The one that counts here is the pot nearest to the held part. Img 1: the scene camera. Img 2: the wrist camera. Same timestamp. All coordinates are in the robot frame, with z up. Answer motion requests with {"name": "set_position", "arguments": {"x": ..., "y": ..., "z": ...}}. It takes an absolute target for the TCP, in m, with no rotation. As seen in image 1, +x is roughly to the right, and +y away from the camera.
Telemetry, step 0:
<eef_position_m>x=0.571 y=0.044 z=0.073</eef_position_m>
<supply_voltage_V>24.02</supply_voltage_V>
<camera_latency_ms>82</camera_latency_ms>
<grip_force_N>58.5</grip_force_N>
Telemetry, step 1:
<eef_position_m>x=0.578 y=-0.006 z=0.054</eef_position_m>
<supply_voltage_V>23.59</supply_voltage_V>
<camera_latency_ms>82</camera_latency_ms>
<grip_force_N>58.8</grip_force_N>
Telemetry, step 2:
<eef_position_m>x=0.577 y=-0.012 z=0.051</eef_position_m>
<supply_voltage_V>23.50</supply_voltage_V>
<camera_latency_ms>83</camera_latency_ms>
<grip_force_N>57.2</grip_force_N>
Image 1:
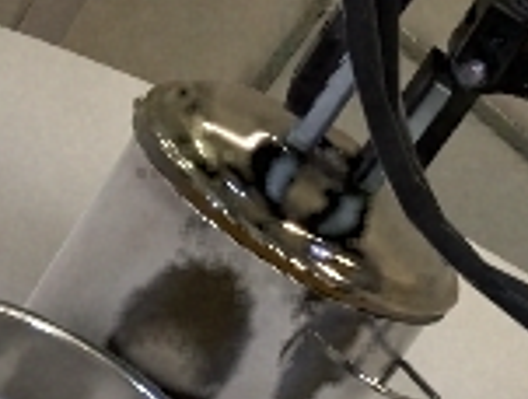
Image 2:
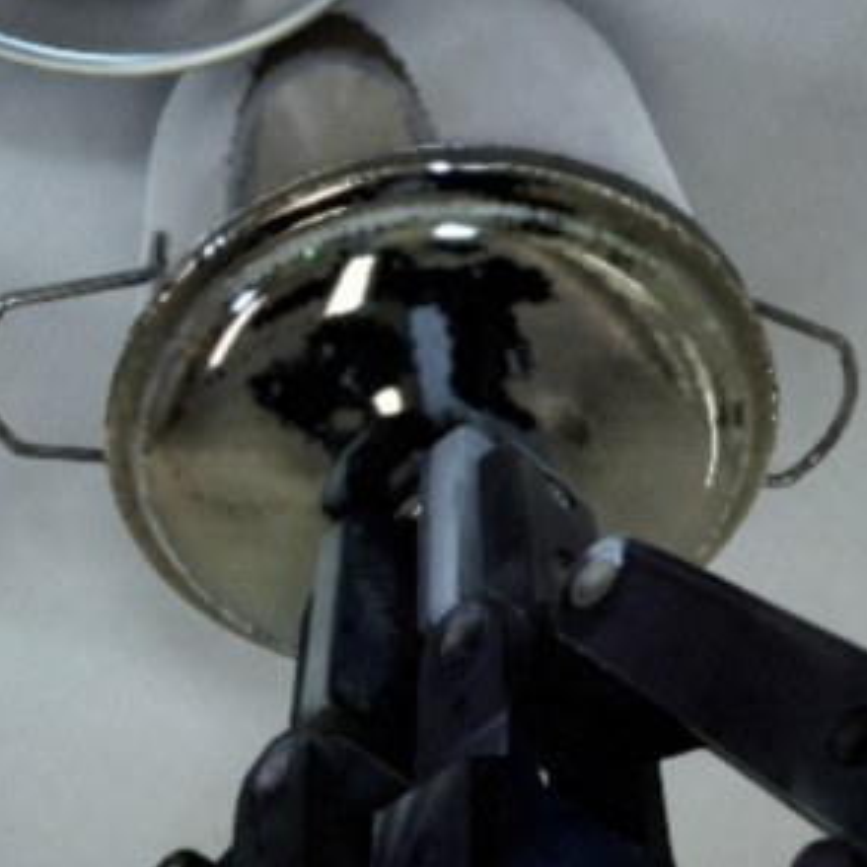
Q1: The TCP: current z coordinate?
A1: 0.051
